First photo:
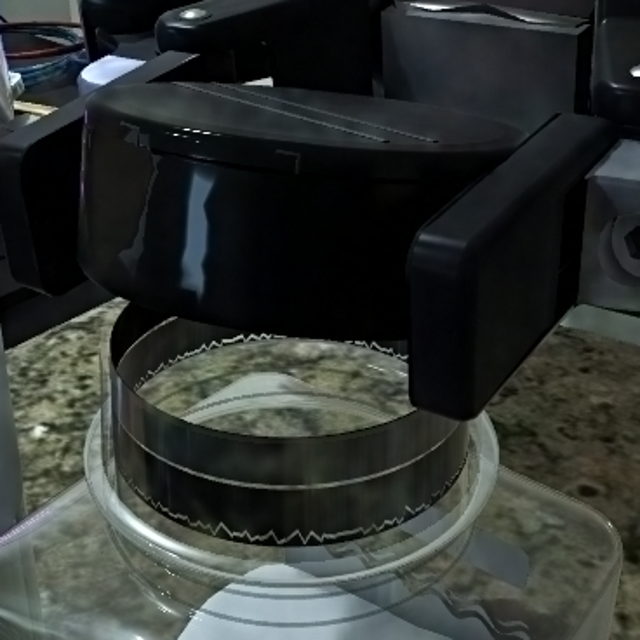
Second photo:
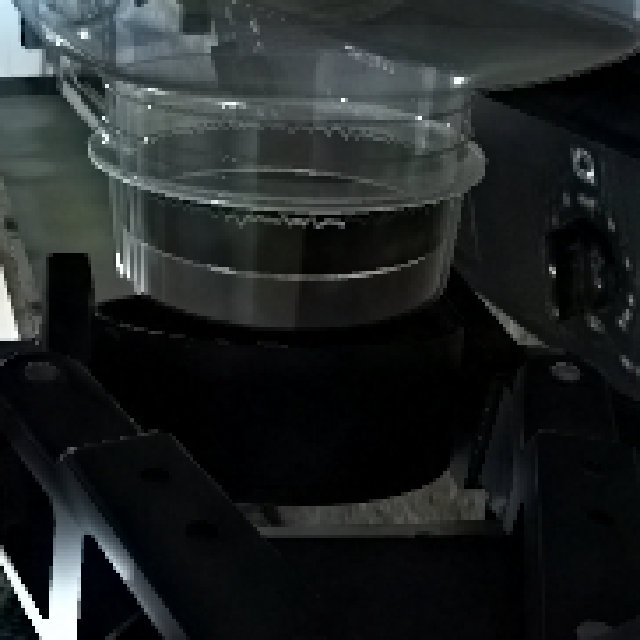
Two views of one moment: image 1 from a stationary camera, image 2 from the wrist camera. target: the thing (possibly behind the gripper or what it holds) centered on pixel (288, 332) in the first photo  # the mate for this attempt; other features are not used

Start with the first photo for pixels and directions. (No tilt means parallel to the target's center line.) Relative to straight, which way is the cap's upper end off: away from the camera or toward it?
Its upper end is off away from the camera.
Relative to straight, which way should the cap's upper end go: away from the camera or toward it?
Its upper end should go toward the camera.
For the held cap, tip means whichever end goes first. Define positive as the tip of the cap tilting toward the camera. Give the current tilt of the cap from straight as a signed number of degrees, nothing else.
14
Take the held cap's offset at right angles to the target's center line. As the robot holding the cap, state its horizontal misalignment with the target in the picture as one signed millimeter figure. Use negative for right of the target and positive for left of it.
-0.6 mm
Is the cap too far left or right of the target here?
right
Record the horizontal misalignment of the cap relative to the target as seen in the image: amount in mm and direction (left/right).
0.6 mm right
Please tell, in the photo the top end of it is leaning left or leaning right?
right
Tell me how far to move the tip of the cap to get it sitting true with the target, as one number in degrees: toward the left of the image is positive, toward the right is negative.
-6°
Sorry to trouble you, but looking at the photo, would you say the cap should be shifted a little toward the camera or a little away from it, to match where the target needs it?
toward
